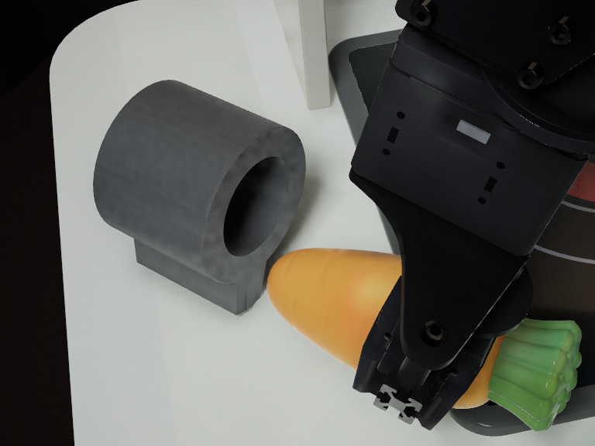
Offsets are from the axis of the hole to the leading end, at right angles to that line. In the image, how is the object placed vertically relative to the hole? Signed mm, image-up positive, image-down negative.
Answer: -16.2 mm

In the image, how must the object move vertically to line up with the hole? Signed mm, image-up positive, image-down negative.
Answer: +16.2 mm

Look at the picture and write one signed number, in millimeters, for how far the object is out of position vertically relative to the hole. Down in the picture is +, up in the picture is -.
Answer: +16.2 mm

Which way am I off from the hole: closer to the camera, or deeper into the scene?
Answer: Closer to the camera.

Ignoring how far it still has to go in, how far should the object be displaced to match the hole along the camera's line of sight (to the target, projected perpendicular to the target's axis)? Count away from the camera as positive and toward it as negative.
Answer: +7.2 mm

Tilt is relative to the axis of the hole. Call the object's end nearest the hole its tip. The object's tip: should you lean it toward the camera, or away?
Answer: away

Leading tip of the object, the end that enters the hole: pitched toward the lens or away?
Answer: Toward the lens

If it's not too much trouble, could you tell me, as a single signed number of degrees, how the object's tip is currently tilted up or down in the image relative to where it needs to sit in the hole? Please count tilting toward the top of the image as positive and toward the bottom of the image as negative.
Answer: -6°

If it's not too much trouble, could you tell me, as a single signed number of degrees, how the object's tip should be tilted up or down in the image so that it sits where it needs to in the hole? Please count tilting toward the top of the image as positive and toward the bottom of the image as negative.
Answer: +6°
